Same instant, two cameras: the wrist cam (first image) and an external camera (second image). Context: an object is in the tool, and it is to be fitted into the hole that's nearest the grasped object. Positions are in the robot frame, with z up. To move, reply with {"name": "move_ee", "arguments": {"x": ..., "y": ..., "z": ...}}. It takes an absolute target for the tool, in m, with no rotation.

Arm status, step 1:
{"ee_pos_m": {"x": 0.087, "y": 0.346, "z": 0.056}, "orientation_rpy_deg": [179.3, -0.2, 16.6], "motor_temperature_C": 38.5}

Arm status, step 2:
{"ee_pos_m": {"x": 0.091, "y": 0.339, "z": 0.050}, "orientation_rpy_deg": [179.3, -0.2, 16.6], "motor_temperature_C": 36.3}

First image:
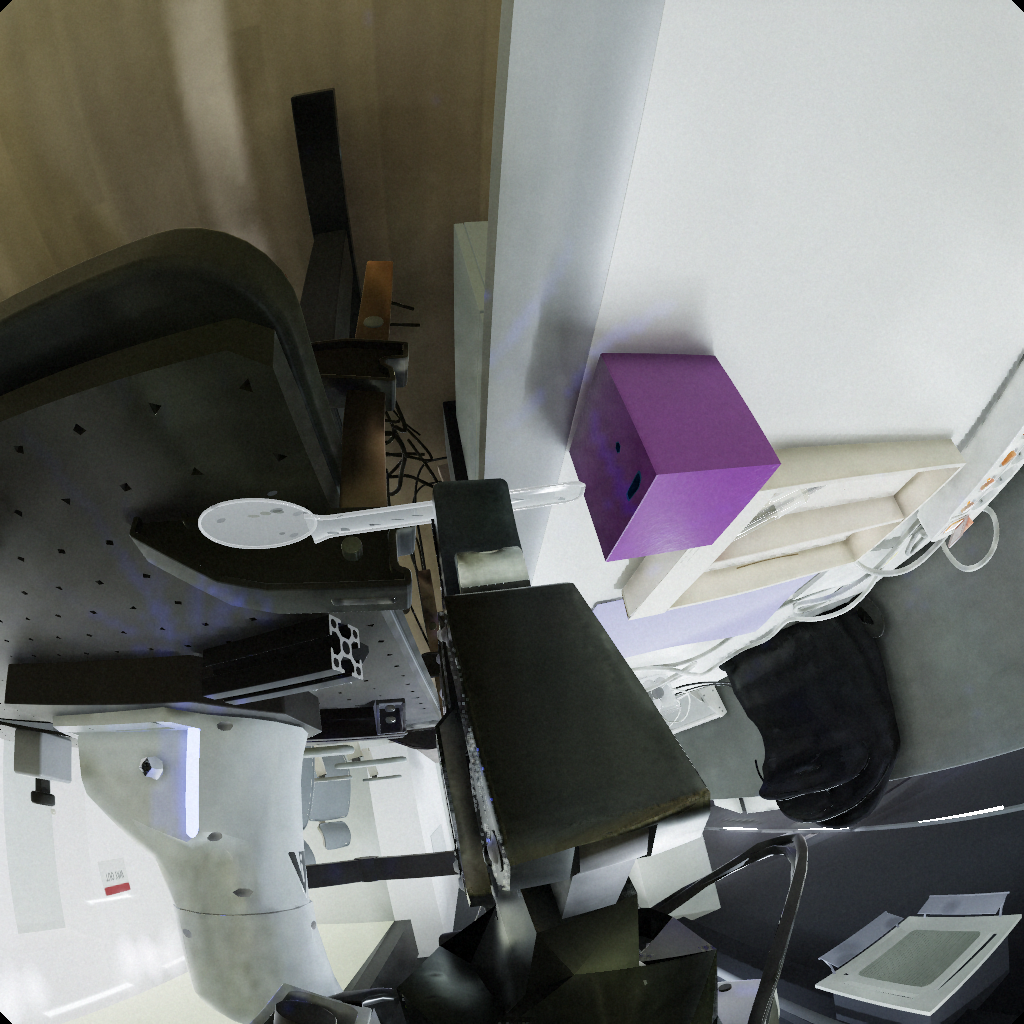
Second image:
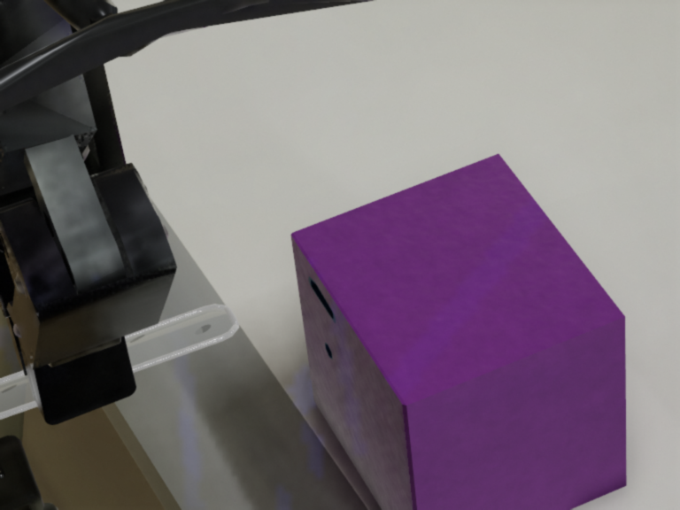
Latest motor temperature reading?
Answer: 36.3 C

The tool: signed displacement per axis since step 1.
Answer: {"x": 0.004, "y": -0.007, "z": -0.006}
